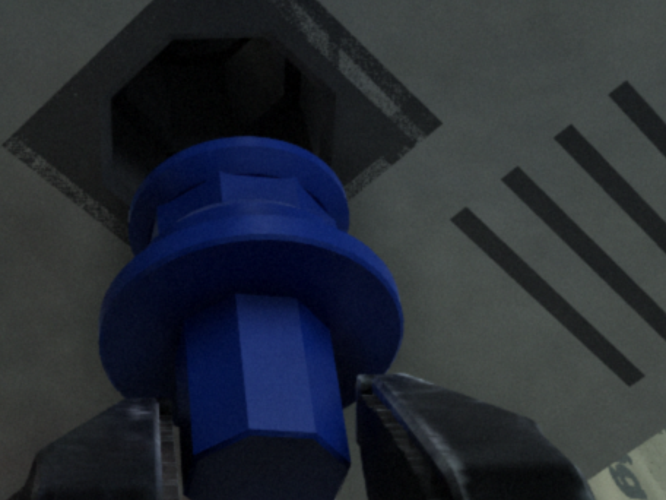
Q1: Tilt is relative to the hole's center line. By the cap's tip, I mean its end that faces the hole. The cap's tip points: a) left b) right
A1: b
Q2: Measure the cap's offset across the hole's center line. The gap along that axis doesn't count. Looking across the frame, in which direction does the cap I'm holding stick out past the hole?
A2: To the right.
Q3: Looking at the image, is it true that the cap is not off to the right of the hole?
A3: No
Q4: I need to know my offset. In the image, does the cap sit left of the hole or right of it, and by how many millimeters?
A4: Right of it, 0.7 mm
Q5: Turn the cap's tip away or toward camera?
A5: away
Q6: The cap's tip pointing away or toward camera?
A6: toward
